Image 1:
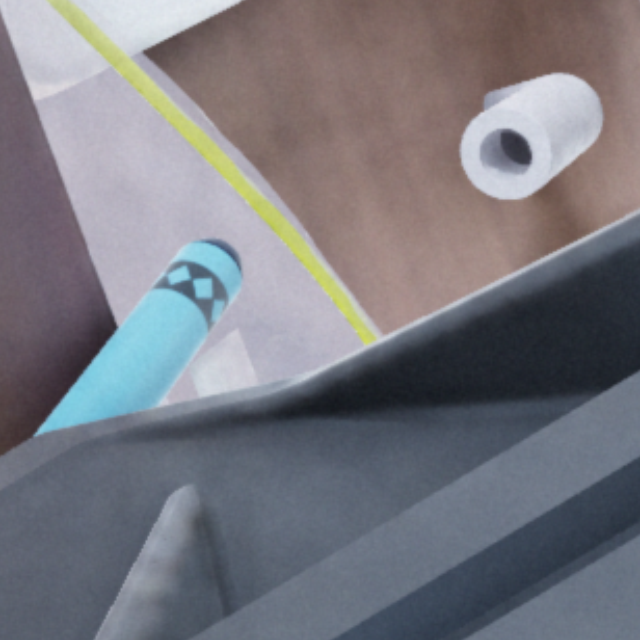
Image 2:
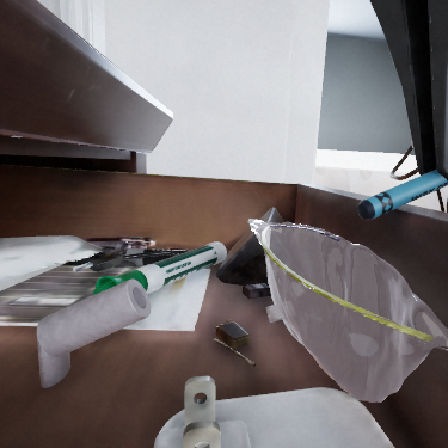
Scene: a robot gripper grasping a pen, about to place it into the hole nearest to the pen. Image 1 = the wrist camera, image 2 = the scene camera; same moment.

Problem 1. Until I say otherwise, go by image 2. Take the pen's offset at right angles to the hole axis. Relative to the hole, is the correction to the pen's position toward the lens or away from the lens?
Away from the lens
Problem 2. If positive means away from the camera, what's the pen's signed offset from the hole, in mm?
-8.0 mm
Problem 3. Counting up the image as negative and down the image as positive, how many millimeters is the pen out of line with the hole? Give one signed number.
+4.7 mm
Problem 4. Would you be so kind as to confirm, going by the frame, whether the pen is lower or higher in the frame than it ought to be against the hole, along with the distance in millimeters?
Lower, 4.7 mm
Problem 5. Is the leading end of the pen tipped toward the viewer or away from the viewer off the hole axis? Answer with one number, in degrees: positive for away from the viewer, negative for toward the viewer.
-19
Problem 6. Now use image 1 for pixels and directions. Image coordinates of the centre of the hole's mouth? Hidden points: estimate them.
(505, 154)
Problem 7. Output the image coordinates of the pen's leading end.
(220, 256)
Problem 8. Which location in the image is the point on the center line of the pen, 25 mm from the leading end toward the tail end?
(111, 402)
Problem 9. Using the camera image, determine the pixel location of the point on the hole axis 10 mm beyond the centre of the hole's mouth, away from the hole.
(486, 167)
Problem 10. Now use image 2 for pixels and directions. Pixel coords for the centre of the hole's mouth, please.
(139, 297)
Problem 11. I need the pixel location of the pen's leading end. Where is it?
(361, 212)
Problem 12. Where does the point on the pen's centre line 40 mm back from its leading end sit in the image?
(436, 179)
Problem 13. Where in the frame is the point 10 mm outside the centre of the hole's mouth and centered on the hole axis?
(164, 286)
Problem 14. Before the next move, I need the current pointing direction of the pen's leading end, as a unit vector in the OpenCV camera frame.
[-0.86, 0.36, -0.36]
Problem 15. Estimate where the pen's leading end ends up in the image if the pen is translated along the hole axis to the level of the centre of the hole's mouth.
(136, 313)
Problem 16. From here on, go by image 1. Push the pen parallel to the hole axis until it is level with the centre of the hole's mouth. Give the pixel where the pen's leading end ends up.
(473, 109)
